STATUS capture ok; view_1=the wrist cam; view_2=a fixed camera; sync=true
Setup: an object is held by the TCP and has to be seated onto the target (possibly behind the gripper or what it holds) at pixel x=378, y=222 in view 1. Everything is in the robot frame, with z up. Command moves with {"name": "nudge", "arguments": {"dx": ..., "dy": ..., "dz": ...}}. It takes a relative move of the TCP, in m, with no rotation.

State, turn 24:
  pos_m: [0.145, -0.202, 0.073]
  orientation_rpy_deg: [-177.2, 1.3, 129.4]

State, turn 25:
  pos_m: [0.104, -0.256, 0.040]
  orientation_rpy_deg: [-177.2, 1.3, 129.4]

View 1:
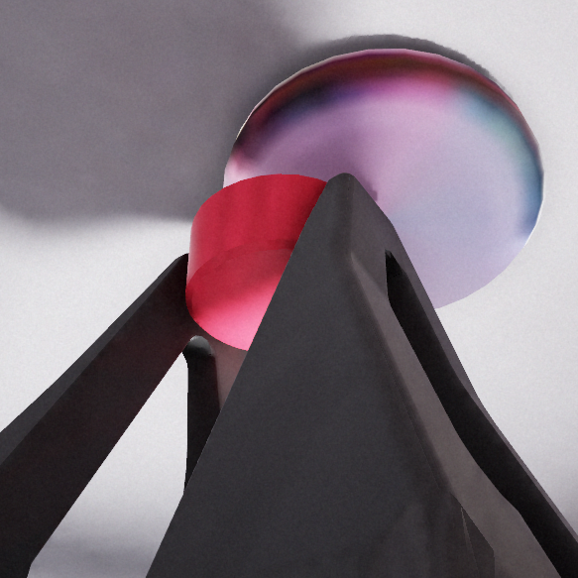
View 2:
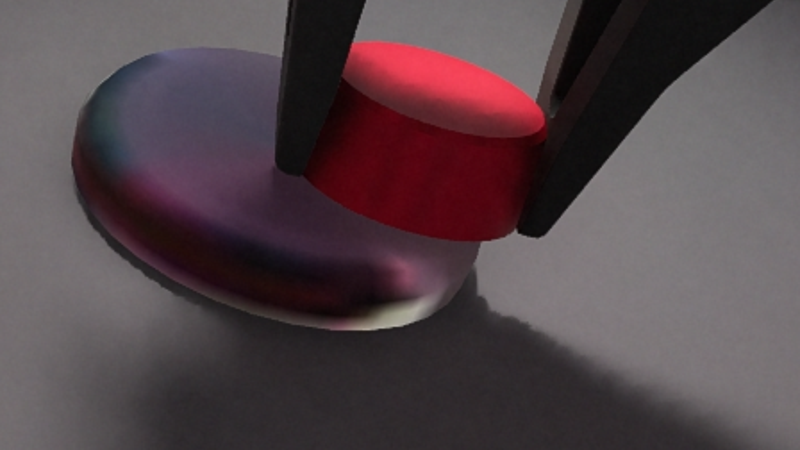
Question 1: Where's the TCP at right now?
[0.104, -0.256, 0.040]
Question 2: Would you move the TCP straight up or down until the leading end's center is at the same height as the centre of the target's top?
{"name": "nudge", "arguments": {"dx": 0.000, "dy": 0.000, "dz": -0.004}}
